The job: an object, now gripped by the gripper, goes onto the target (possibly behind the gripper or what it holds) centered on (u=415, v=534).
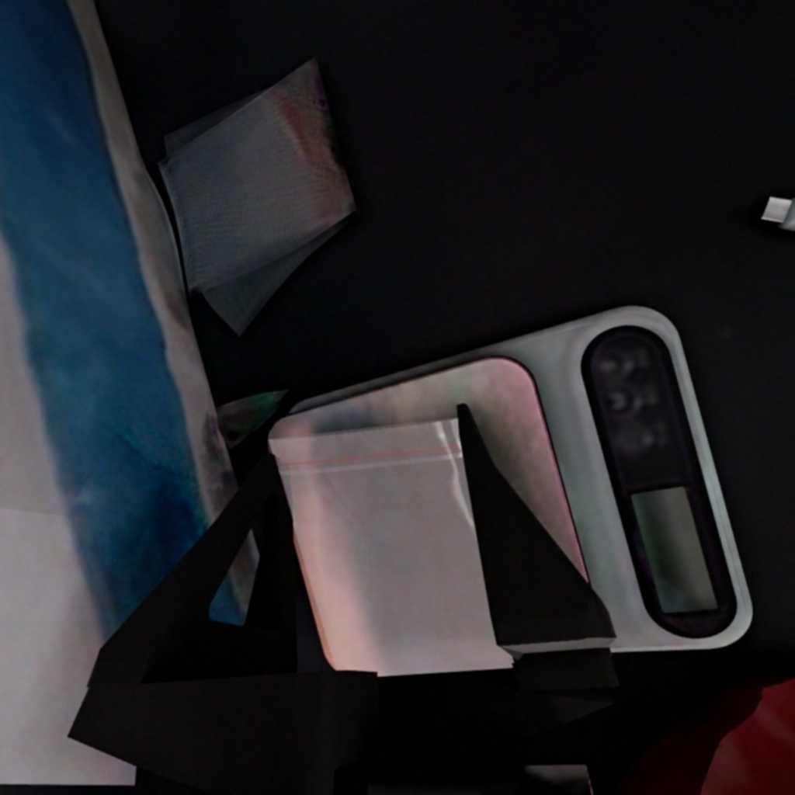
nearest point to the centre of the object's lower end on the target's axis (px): (405, 551)
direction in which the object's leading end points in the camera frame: [0.23, -0.11, 0.97]
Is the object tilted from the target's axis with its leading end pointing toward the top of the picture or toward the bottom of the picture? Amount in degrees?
up, 1.0 deg
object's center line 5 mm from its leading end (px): (393, 567)
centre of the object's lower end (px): (397, 560)
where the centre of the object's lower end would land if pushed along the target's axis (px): (408, 542)
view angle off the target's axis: 28.6 deg
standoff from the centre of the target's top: 15.6 mm
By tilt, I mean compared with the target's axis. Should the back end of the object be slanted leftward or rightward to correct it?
It should be slanted leftward.
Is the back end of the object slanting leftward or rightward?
It slants rightward.
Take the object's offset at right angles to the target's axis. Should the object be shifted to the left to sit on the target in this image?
No
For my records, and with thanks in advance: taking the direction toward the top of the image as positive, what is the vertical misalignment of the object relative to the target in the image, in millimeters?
-4.1 mm
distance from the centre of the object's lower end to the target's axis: 5.3 mm
